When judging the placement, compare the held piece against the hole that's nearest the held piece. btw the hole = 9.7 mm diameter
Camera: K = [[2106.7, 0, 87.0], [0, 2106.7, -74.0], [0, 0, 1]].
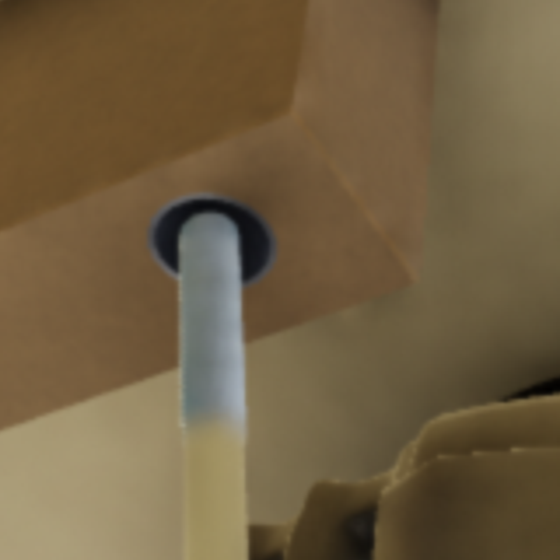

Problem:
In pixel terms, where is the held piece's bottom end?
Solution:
(209, 230)

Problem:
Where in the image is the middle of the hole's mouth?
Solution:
(212, 243)

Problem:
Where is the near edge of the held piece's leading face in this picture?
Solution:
(213, 207)

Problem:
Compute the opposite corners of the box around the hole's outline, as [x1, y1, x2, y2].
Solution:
[154, 198, 270, 286]

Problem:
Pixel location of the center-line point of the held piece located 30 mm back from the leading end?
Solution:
(214, 495)

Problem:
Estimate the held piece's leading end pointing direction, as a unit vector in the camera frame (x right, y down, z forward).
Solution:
[0.04, -0.49, 0.87]

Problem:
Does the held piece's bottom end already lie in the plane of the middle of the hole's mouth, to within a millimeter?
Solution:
yes

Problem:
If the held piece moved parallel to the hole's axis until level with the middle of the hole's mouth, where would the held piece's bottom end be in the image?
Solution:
(210, 224)

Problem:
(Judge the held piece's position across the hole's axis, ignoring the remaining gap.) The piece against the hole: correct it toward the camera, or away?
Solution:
away

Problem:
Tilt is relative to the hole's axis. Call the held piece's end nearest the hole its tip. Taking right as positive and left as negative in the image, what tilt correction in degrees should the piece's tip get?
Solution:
7°

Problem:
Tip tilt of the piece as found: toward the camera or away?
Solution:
As found, the tip is tilted 6° away from the camera.

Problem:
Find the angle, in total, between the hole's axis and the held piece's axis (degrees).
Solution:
9 deg
